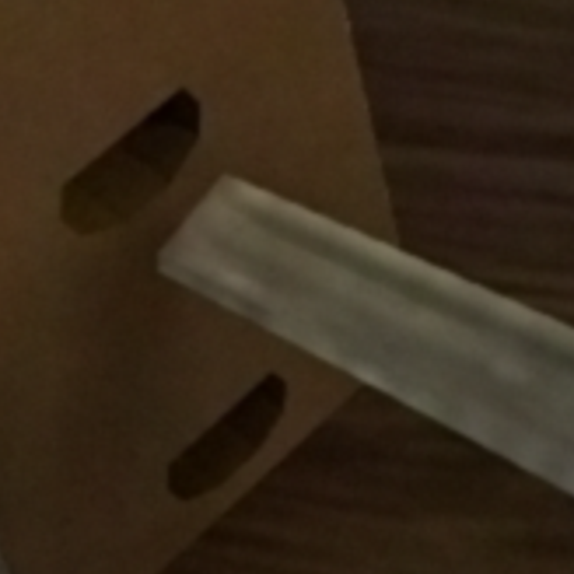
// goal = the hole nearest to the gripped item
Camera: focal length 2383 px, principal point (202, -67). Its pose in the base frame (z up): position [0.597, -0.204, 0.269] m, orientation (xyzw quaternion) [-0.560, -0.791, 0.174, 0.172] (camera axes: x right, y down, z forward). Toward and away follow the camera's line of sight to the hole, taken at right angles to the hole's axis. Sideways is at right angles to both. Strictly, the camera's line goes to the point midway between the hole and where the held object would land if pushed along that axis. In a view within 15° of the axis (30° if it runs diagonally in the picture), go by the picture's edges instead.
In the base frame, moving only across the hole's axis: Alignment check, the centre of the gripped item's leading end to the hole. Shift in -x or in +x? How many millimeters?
0 mm

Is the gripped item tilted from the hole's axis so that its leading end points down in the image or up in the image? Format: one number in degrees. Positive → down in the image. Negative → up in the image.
10.5

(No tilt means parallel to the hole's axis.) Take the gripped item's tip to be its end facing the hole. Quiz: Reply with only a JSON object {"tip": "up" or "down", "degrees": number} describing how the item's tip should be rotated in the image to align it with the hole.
{"tip": "up", "degrees": 10.5}

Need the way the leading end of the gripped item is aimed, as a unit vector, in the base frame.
[-0.26, -0.89, -0.37]

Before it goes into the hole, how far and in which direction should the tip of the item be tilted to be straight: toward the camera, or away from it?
4.5° away from the camera

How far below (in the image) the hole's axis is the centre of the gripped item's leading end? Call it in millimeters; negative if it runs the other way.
0
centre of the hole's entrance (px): (135, 170)
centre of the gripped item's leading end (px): (195, 225)
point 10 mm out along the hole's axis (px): (216, 233)
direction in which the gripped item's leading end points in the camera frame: [-0.79, -0.32, 0.52]

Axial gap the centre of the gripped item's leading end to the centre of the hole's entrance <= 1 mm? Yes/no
no
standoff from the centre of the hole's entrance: 8 mm
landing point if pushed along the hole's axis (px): (131, 175)
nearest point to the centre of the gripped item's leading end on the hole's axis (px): (199, 220)
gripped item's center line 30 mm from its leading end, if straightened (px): (471, 440)
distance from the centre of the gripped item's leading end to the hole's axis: 0 mm
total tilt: 11.4°
